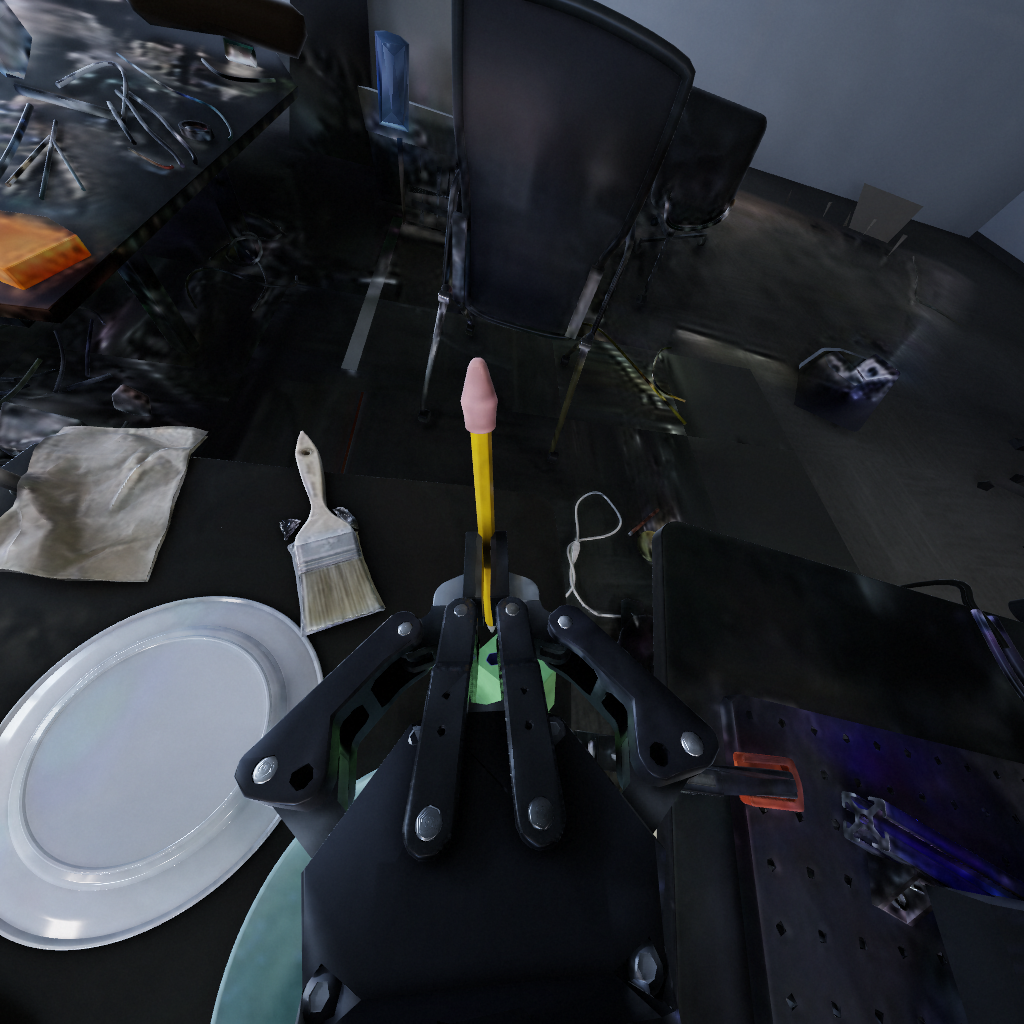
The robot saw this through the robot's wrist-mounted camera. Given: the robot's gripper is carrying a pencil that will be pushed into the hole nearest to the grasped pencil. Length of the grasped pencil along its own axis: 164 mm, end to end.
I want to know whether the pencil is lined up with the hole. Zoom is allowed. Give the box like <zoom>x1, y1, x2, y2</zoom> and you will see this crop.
<zoom>440, 580, 540, 680</zoom>
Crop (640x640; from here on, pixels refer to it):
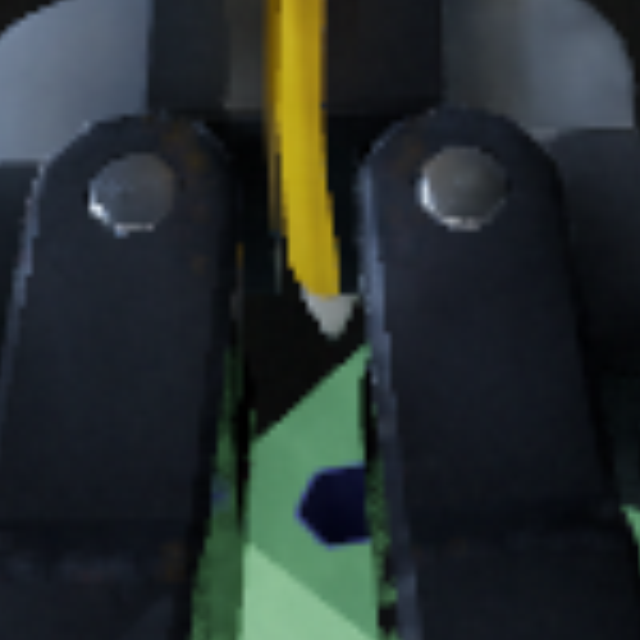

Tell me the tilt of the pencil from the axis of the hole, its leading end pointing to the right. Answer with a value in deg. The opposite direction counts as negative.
-1

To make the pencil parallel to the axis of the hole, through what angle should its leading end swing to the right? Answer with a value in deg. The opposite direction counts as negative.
1

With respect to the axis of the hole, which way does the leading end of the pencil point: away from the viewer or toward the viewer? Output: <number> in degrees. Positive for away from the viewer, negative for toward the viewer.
12

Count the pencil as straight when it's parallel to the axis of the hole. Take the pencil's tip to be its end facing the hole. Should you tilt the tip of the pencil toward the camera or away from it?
toward
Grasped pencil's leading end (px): [334, 341]
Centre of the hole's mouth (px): [346, 504]
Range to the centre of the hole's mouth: 24.7 cm
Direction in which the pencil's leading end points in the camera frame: [-0.01, 0.75, 0.66]
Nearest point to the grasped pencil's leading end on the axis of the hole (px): [334, 342]
